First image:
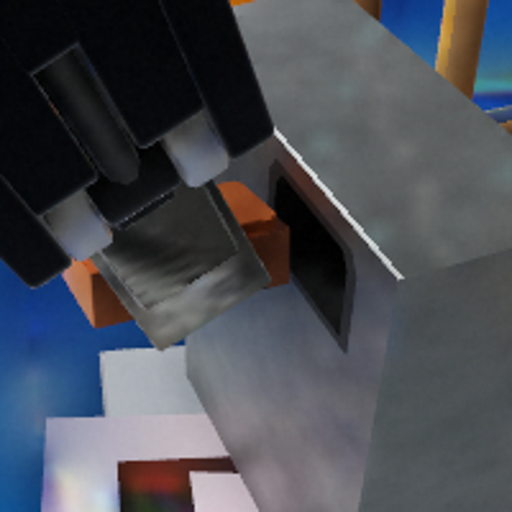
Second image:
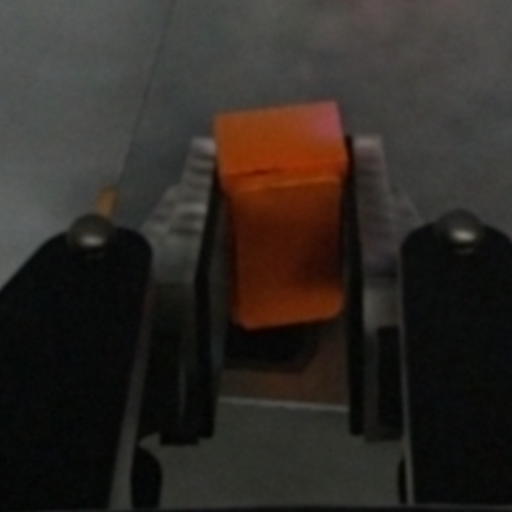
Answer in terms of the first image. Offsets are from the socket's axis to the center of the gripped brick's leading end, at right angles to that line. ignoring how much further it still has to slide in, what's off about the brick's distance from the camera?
it's too far
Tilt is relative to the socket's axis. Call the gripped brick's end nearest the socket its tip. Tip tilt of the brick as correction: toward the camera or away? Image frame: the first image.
As correction, the tip should be tilted 3° toward the camera.
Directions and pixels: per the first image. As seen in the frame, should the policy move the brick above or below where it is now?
Below
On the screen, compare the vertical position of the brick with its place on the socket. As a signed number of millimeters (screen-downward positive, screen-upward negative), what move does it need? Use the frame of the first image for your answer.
+5.1 mm
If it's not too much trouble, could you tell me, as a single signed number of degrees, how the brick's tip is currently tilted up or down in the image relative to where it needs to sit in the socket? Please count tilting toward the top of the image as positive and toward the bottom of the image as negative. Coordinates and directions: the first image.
-3°
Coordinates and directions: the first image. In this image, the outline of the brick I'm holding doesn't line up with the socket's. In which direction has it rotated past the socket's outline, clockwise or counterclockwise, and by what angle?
Counterclockwise, 14°.
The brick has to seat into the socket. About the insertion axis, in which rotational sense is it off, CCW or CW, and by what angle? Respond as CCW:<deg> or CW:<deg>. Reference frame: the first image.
CCW:14
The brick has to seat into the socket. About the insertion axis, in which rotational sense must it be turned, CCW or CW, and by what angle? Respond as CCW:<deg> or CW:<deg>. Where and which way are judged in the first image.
CW:14
